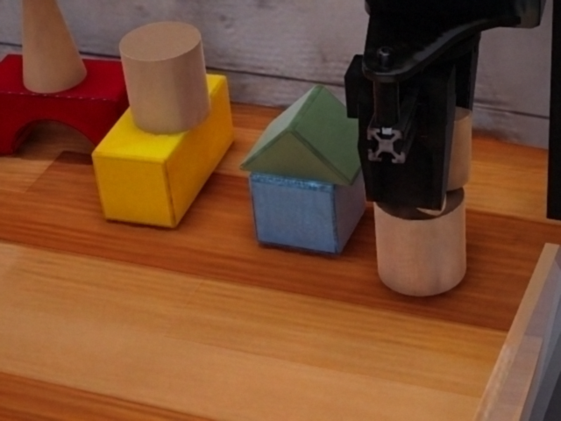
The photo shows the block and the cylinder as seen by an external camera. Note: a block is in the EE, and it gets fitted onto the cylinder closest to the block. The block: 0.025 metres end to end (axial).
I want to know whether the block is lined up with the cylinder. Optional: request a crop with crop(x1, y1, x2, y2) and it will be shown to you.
crop(300, 100, 490, 290)
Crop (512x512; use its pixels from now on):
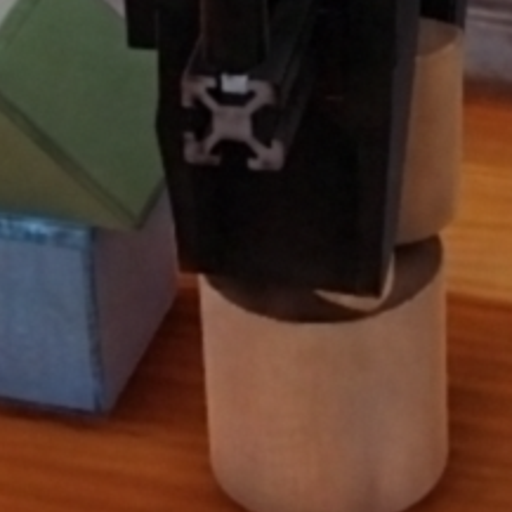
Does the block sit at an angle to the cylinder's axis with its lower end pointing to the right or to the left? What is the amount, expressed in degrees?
1.4 deg left
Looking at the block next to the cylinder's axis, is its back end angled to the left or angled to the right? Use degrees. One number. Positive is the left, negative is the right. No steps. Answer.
-1.4
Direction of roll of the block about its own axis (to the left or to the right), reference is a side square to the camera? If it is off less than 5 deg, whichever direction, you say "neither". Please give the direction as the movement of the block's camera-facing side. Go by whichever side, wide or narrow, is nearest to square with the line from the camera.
left
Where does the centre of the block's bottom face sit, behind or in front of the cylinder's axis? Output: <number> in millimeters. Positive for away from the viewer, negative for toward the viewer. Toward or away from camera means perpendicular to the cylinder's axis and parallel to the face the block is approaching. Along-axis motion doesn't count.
0
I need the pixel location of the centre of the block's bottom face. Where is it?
[326, 234]
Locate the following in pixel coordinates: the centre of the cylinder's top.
[320, 251]
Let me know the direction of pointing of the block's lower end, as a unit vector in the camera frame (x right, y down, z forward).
[0.07, 0.82, 0.57]
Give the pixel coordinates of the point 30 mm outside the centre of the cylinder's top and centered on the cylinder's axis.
[312, 32]
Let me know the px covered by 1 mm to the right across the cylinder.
8.6
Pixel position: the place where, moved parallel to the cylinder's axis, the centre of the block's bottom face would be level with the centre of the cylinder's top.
[326, 252]
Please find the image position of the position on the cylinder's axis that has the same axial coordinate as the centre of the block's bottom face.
[319, 234]
